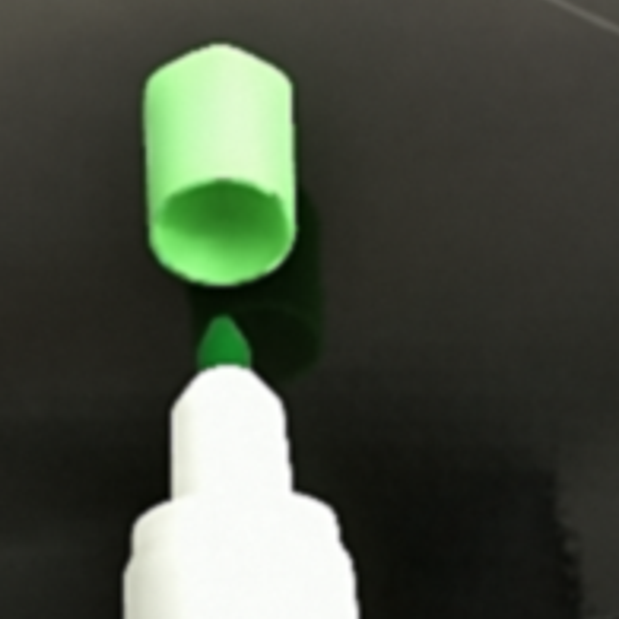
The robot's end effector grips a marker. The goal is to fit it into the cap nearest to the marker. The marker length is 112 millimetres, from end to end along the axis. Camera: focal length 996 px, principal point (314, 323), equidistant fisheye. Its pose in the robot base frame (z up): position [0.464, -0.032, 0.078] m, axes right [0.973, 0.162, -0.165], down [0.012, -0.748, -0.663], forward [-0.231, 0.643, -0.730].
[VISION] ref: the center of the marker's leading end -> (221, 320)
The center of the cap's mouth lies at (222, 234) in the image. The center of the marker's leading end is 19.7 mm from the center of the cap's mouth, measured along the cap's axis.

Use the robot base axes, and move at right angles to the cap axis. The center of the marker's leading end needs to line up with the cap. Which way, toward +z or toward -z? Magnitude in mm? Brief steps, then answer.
Move to the right ≈ 0.4 mm, along [0.95, 0.25, -0.20]
Move further from the camera ≈ 7.5 mm, along [-0.19, -0.05, -0.98]
z: 0.4 × -0.2 + 7.5 × -0.98 = -7.4 mm
Answer: 7.4 mm -z
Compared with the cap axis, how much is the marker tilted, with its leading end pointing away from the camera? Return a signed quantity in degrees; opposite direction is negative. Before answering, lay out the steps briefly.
If it were straight, the marker would be seen about 47° from end-on
It's seen about 58° from end-on
Its tail end leans 58 - 47 = 11° further from the camera, so its leading end points nearer to the camera
Answer: -11
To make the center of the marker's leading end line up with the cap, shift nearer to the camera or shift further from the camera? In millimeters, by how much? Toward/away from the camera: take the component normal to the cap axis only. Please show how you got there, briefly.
Leading end at (221, 320), cap at (222, 234)
Gap along the axis ≈ 19.7 mm
Pushed straight in, it lands at (216, 178)
Its miss has a component of 55.4 px nearer to the camera
Scale that way ≈ 7.37 px/mm
Offset = 55.4 / 7.37 = 7.5 mm
Answer: 7.5 mm further
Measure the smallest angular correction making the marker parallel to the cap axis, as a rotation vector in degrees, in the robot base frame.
[-10, -3, 2]
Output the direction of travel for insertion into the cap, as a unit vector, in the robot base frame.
[-0.26, 0.97, 0.00]
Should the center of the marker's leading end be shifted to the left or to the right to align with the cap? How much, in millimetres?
0.4 mm right
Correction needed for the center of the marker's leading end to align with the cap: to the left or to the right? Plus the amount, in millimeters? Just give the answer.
0.4 mm right
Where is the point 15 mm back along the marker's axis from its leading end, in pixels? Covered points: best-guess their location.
(231, 479)
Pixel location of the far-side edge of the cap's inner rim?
(224, 281)
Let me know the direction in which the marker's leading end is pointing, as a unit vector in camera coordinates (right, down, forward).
[-0.10, -0.84, 0.53]
